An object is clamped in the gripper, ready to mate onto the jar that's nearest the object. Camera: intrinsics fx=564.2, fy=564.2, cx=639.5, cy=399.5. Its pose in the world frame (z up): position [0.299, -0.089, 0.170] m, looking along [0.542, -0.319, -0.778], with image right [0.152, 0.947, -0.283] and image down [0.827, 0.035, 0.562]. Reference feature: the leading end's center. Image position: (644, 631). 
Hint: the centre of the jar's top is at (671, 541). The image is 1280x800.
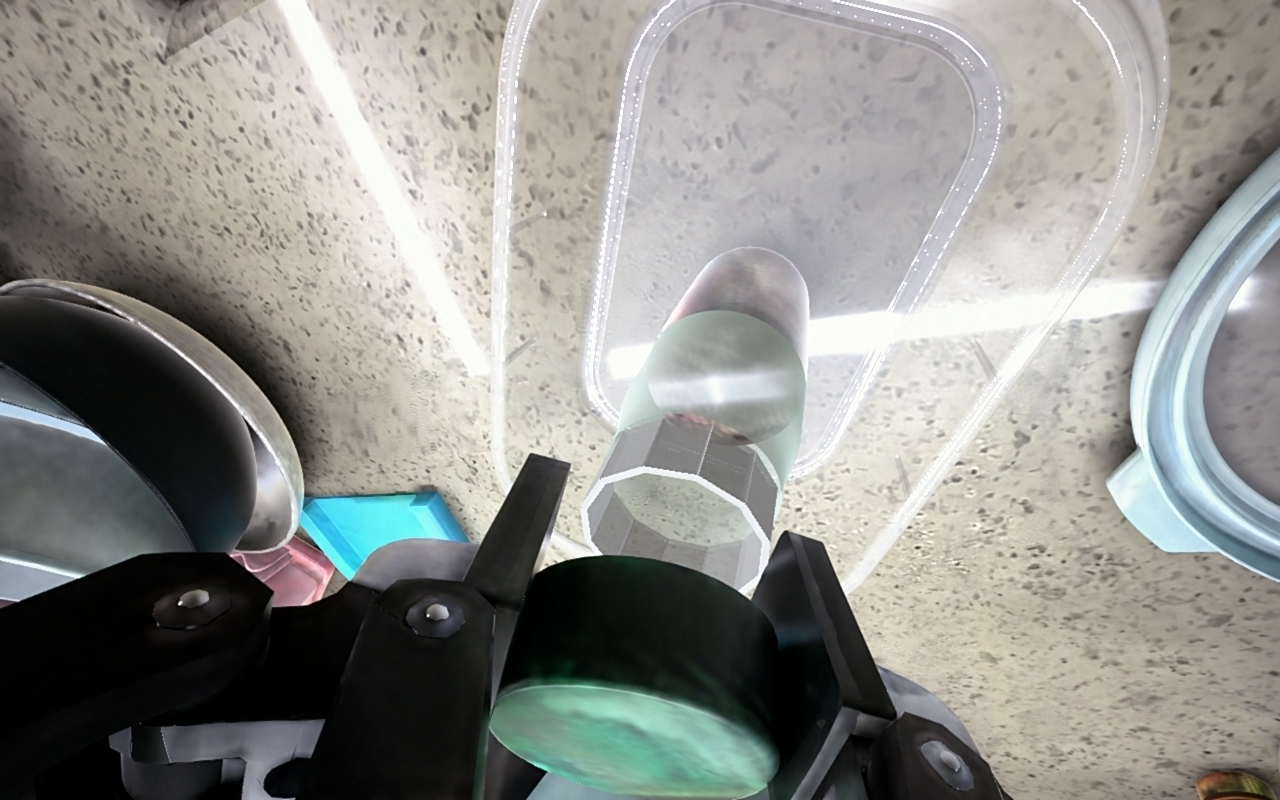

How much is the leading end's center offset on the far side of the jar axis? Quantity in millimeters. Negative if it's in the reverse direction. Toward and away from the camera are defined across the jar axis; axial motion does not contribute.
-0.2
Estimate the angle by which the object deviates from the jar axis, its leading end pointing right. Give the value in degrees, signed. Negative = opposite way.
-8
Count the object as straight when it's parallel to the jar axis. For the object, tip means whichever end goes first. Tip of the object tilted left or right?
Left
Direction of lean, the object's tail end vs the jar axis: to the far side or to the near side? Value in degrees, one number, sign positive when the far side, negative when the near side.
3
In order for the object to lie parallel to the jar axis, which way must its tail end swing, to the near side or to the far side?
near side
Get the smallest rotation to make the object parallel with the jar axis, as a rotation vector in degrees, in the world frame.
[6, -5, 0]
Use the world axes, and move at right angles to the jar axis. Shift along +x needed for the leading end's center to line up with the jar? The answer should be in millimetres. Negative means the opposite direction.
0.1
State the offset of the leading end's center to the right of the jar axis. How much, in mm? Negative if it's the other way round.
0.2
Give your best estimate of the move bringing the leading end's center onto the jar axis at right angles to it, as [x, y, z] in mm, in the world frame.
[0.1, -0.3, 0.0]
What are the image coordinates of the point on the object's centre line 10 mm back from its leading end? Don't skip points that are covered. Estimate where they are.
(634, 696)
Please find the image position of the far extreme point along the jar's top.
(654, 596)
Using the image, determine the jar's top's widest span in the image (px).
196 px
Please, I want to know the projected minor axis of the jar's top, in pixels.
126 px
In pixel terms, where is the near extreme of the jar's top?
(692, 474)
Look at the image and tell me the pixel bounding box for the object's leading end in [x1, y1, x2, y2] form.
[518, 552, 777, 692]
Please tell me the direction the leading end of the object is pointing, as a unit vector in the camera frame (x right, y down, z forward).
[0.16, -0.64, 0.75]
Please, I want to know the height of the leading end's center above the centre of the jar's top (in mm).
18.8 mm
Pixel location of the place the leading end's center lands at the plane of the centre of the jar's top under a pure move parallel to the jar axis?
(672, 541)
